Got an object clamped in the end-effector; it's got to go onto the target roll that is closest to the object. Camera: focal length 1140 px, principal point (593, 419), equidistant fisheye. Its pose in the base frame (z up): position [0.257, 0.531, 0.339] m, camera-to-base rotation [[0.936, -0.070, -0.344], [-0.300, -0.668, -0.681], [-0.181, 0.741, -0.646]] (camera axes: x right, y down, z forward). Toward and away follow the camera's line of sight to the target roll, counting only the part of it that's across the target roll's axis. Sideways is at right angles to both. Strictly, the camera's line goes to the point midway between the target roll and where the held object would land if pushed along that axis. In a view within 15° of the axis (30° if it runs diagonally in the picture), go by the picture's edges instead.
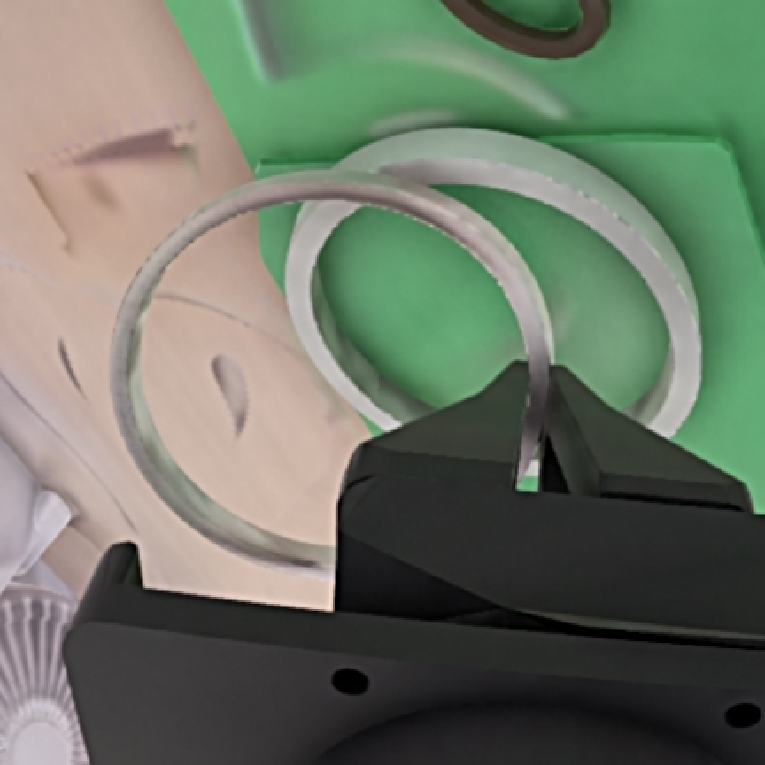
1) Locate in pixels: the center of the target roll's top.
(489, 339)

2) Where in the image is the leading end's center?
(330, 372)

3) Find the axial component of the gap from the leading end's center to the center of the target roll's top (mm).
18.3

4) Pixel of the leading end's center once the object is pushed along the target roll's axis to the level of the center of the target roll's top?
(360, 307)

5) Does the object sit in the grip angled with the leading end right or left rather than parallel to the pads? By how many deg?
2° right

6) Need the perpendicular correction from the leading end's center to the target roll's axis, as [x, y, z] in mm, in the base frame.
[23.9, -12.2, 0.0]

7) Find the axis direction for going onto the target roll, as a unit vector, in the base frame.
[0.00, 0.00, -1.00]

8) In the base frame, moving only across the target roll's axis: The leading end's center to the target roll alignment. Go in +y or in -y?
-y

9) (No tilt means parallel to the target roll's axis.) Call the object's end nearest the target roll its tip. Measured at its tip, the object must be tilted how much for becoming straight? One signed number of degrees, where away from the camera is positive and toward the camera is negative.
-26°

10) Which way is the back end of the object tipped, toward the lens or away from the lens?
Toward the lens

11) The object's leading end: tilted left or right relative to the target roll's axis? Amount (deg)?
1° left

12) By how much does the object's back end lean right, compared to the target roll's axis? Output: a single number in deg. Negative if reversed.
1

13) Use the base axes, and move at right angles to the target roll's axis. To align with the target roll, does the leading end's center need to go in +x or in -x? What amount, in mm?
23.9 mm +x
